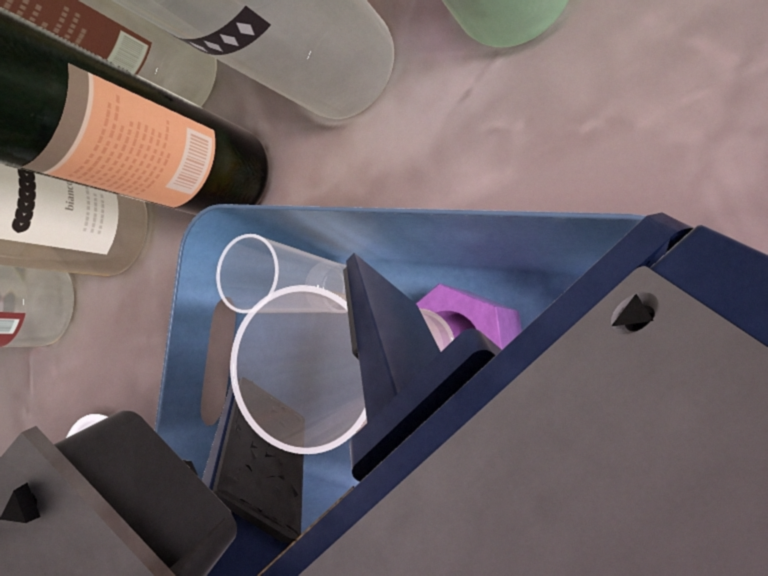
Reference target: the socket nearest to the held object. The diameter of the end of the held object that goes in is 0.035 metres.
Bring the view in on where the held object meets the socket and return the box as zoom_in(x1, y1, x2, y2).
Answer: zoom_in(190, 210, 520, 540)
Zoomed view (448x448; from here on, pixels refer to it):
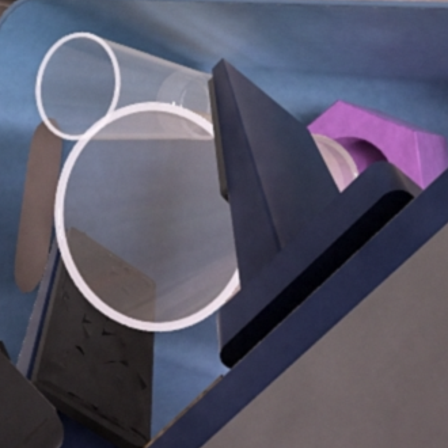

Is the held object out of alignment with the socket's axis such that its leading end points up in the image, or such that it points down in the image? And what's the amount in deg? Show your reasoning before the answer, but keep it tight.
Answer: Leading end at (310, 185)
50 mm back along its center line: (252, 196)
If it were straight, that would be at (232, 186)
The difference has a component of 10.2 px down in the image
At about 3.76 px/mm, that's 10.2 / 3.76 = 2.7 mm
Its tail end leans asin(2.7 / 50) = 3° that way, so its leading end points up in the image
So: 3 deg up

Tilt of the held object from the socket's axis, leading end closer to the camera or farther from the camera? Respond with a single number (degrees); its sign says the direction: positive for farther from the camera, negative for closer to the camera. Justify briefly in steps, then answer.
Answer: If it were straight, the held object would be seen about 25° from end-on
It's seen about 18° from end-on
Its tail end leans 25 - 18 = 7° closer to the camera, so its leading end points farther from the camera
So: +7

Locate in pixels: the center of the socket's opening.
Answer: (347, 185)

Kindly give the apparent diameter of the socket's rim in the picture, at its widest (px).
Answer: 98

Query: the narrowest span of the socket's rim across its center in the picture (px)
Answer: 91

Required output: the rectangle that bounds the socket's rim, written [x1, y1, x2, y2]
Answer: [303, 136, 394, 234]

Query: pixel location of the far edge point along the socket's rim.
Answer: (303, 185)

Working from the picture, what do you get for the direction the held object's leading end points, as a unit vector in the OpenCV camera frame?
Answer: [0.37, 0.04, 0.93]

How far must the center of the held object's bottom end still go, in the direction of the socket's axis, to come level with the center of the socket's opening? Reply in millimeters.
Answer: 32.4 mm

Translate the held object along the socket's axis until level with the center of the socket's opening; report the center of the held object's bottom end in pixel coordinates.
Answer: (347, 185)
